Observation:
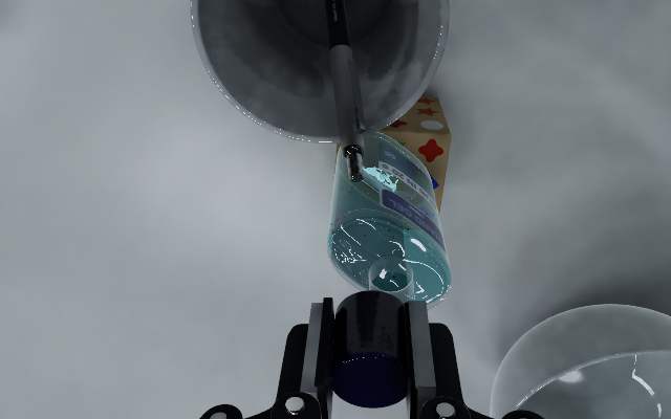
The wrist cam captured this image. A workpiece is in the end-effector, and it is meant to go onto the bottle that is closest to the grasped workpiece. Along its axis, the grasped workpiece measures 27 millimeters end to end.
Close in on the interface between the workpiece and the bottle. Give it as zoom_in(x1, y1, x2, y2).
zoom_in(270, 199, 490, 419)
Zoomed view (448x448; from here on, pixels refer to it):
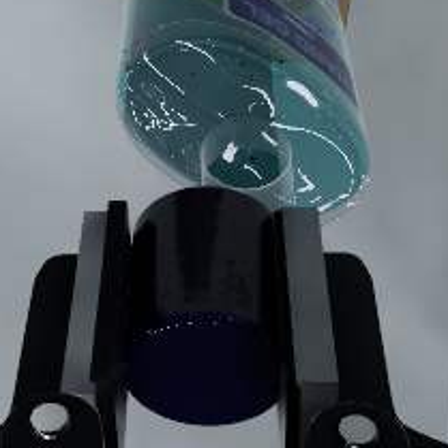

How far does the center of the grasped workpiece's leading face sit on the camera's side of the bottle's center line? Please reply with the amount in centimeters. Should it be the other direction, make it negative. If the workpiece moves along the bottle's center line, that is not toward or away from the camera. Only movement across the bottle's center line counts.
-0.33

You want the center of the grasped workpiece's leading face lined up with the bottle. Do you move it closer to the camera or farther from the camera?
closer

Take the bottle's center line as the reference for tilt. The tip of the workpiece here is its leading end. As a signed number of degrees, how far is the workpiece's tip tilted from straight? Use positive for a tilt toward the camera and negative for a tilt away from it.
+6°

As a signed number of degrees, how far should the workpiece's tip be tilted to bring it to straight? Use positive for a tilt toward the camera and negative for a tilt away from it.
-6°

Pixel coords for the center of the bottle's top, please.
(245, 153)

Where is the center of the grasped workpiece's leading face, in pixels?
(207, 240)

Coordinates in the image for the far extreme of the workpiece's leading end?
(209, 291)

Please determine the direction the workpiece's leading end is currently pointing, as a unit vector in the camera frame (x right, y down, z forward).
[0.06, -0.57, 0.82]

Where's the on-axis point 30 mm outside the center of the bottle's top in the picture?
(250, 268)

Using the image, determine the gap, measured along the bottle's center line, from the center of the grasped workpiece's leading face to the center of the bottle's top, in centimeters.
1.91

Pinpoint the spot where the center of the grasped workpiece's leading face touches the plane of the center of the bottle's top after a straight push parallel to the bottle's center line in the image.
(207, 169)

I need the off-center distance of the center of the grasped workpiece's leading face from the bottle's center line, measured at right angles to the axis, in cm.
0.73
